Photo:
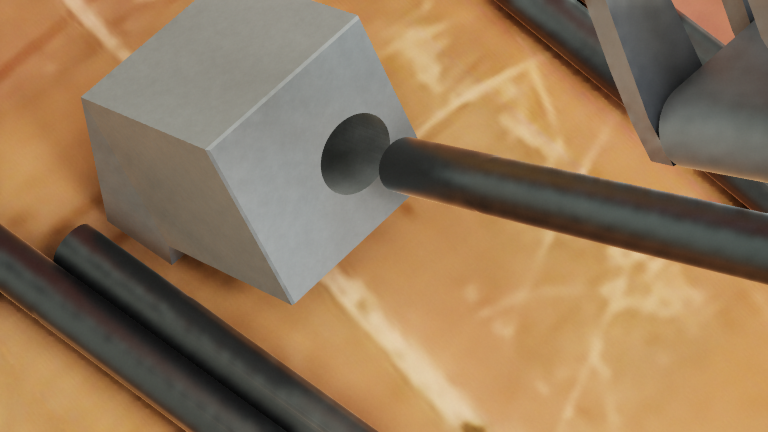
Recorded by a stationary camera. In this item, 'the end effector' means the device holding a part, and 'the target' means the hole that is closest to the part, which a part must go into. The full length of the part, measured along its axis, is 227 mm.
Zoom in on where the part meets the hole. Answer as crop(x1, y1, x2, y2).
crop(280, 0, 600, 320)
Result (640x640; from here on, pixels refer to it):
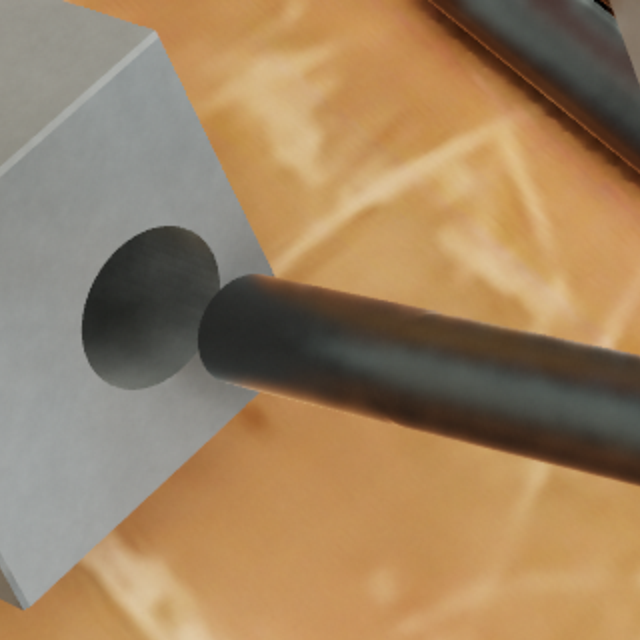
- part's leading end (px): [245, 329]
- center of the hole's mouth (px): [151, 308]
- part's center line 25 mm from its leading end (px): [404, 365]
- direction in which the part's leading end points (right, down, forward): [-0.57, -0.15, 0.81]
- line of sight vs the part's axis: 36°
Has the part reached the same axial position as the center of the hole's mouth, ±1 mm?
no
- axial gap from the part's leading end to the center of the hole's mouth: 12.3 mm
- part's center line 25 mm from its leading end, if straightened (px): [419, 396]
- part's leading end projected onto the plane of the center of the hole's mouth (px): [165, 297]
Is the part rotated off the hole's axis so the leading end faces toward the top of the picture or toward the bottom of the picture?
down
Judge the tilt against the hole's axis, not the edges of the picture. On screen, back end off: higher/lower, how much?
Higher, 5°
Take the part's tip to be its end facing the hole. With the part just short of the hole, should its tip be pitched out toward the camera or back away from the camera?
Out toward the camera
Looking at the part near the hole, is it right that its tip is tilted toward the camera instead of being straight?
No
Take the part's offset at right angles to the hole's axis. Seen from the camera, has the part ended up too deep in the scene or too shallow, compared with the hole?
Too deep
